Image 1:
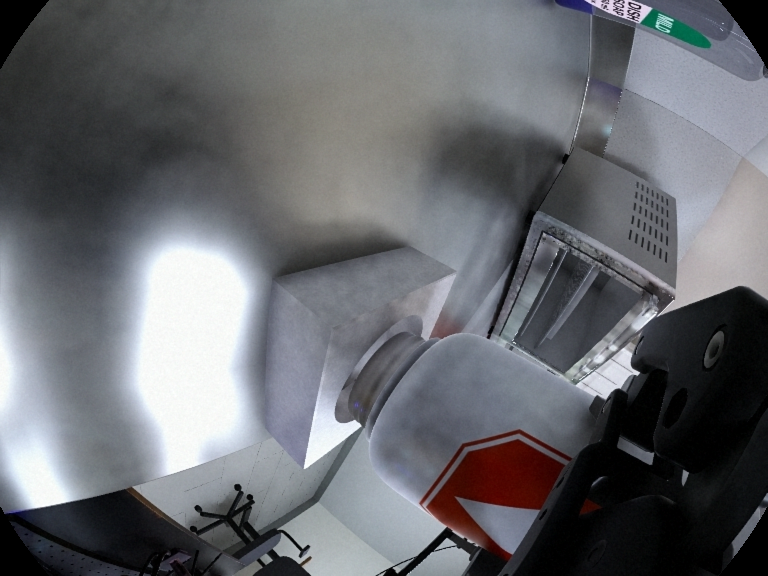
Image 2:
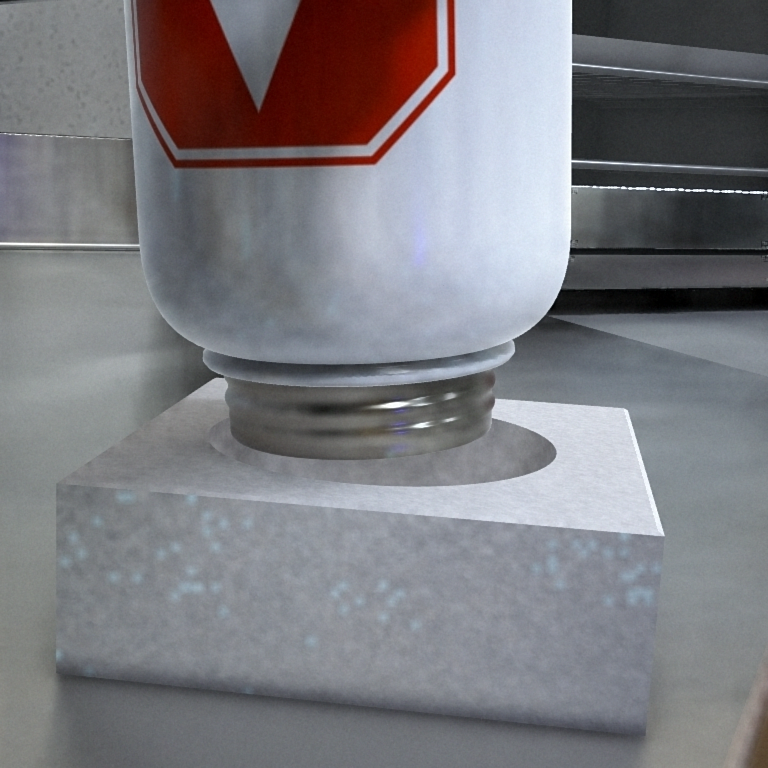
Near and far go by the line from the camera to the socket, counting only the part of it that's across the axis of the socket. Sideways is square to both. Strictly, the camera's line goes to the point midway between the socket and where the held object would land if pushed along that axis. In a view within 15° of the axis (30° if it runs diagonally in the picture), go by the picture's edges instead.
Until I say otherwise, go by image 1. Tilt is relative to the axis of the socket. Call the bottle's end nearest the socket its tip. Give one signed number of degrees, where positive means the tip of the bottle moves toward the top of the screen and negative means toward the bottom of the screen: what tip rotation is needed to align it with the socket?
2

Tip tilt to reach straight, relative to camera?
4° toward the camera.

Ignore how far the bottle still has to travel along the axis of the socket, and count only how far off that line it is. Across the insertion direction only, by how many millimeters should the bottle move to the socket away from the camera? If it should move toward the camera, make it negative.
+7.2 mm

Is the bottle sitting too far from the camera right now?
No

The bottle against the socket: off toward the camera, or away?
toward the camera
